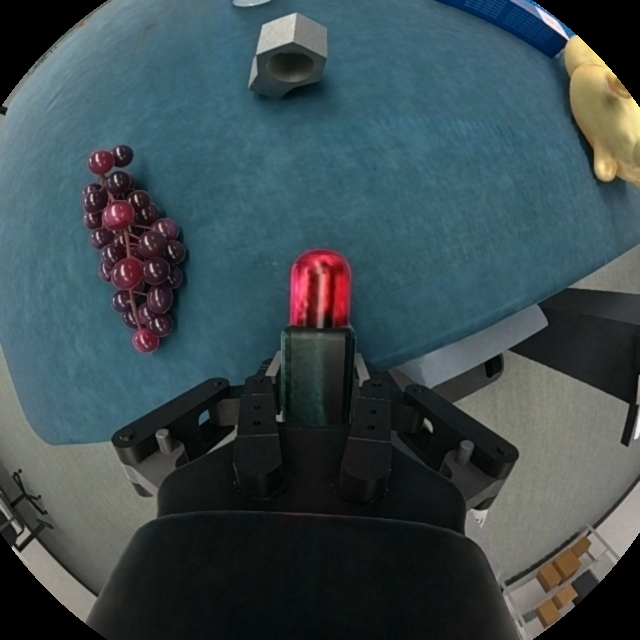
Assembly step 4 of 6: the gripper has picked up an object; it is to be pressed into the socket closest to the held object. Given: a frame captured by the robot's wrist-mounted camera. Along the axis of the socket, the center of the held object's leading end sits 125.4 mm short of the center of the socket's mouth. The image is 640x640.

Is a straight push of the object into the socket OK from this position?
No. Move the object 21 mm left and 1 mm closer to the camera. Then guide it straight in.
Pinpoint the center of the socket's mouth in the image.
[290, 67]
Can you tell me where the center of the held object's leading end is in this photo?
[322, 250]
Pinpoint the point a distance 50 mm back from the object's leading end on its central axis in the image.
[319, 345]
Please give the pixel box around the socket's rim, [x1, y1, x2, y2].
[265, 51, 315, 81]
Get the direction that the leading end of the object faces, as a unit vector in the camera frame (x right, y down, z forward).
[0.03, -0.99, -0.13]
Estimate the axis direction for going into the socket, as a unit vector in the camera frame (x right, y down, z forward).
[0.01, -0.99, -0.14]
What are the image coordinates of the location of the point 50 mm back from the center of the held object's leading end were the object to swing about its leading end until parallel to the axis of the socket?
[321, 345]
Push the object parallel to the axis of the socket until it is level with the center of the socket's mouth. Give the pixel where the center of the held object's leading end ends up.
[323, 69]
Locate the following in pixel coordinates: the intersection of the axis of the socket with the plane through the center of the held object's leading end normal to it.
[280, 249]
